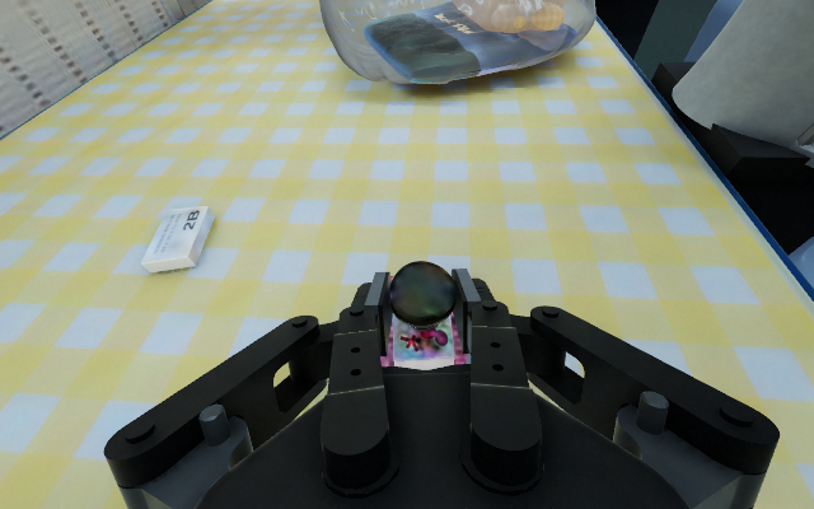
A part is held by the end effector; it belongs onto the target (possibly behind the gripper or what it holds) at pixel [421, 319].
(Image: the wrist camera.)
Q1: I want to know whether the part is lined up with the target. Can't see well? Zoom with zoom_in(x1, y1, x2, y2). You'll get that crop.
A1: zoom_in(340, 230, 500, 390)
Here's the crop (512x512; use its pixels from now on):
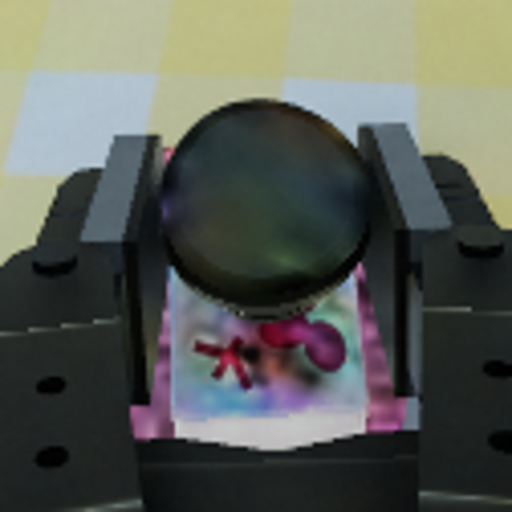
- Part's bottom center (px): [262, 259]
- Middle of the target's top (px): [262, 286]
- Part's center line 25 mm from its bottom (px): [260, 198]
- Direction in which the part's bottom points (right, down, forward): [0.05, 0.48, 0.88]
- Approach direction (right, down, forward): [0.05, 0.63, 0.77]
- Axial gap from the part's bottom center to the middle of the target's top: 5.4 mm
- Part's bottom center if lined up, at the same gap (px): [261, 269]
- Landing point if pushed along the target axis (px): [263, 275]
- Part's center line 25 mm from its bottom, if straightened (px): [259, 169]

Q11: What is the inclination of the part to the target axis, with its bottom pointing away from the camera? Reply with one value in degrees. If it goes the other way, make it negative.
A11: 11

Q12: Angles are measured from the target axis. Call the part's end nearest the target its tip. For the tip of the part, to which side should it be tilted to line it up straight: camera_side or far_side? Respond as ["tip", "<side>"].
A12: ["tip", "camera_side"]

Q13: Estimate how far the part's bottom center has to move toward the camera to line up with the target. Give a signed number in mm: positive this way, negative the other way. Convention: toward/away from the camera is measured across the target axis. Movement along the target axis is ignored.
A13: 1.9

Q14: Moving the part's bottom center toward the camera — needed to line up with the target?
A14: Yes

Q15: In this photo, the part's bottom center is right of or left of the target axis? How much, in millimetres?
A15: Right, 0.2 mm
